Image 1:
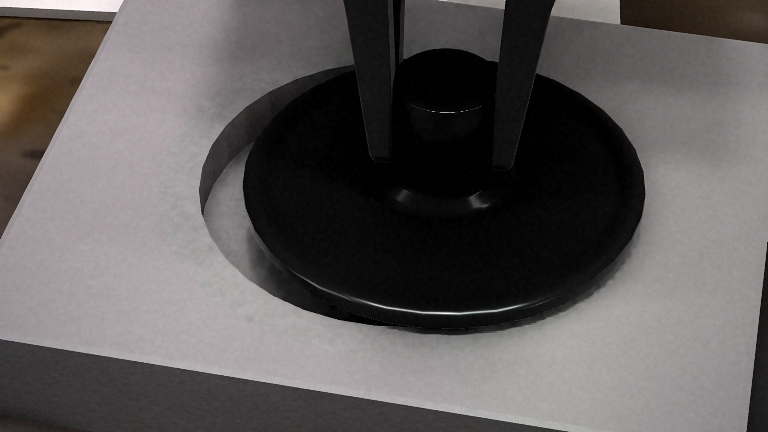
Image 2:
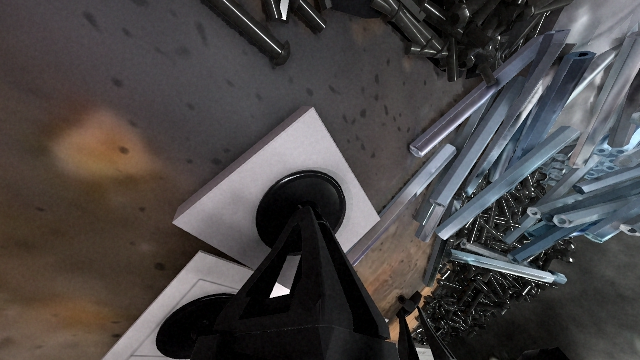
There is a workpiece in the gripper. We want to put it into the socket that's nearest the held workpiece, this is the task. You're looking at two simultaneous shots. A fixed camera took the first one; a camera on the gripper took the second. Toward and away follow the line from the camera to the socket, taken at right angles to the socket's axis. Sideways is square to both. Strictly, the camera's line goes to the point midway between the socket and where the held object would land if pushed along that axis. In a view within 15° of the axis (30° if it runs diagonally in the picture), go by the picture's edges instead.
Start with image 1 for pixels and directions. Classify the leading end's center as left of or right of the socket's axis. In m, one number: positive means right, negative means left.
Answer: 0.008

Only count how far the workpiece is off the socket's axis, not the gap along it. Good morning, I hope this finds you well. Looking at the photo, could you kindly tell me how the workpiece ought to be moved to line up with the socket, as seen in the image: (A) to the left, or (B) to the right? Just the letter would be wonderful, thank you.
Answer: A

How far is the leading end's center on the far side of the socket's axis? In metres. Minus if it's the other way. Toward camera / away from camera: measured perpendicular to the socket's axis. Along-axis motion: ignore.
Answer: -0.002

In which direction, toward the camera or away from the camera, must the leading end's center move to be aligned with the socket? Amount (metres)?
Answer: 0.002 m away
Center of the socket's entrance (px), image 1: [400, 184]
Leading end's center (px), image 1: [443, 190]
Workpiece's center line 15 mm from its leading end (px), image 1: [445, 129]
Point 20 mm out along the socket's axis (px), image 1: [401, 103]
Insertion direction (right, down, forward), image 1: [-0.01, 0.74, 0.67]
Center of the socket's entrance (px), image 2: [308, 218]
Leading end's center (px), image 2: [303, 212]
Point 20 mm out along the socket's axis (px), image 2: [318, 232]
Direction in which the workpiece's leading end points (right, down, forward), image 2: [-0.43, -0.37, 0.82]
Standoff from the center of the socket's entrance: 0.001 m
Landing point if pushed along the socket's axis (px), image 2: [303, 212]
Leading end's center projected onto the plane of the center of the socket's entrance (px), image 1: [443, 193]
